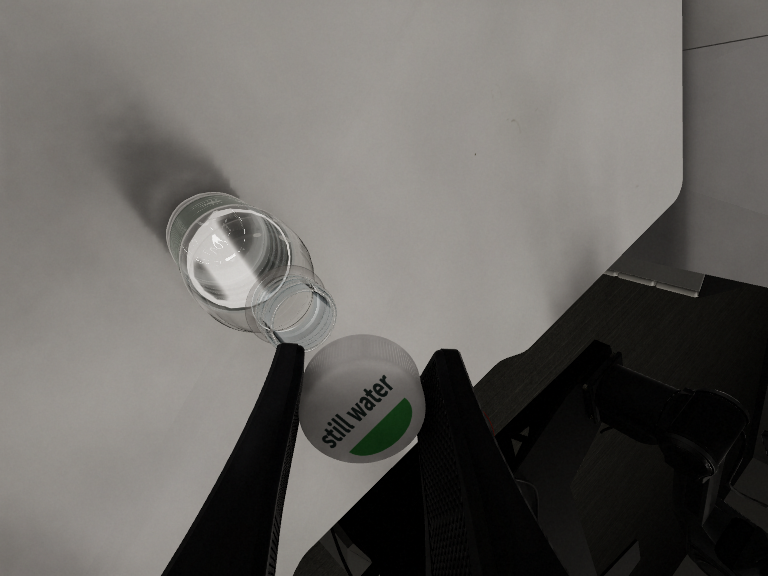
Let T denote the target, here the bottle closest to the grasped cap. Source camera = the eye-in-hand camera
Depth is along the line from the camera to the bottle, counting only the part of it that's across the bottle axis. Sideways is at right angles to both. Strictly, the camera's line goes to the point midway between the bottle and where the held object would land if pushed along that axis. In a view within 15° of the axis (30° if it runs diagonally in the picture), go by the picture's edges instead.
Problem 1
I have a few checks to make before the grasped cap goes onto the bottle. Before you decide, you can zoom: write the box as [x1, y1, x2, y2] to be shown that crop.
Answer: [240, 210, 480, 450]
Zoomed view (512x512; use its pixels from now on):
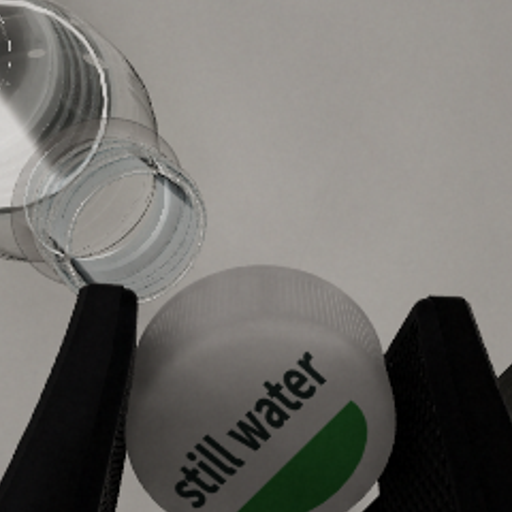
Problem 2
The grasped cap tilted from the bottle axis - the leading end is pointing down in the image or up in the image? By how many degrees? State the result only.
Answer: Up, 23°
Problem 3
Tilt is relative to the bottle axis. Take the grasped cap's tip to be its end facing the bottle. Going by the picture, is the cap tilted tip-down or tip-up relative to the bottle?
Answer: tip-up
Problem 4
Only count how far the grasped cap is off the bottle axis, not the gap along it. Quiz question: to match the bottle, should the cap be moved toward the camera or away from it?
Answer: Toward it
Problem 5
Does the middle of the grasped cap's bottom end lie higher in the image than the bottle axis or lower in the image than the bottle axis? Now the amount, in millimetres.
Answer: Lower, 1.8 mm
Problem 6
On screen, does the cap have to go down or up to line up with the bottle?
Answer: Up
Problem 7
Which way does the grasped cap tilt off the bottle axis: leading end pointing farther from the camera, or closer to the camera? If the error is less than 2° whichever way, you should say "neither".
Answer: Farther
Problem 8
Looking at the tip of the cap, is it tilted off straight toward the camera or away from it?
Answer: Away
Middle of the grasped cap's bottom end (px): (259, 376)
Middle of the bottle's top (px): (138, 238)
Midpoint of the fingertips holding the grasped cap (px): (265, 342)
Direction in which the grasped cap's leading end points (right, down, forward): [-0.08, -0.35, 0.93]
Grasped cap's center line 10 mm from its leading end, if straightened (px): (301, 417)
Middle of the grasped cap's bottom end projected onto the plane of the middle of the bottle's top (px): (137, 253)
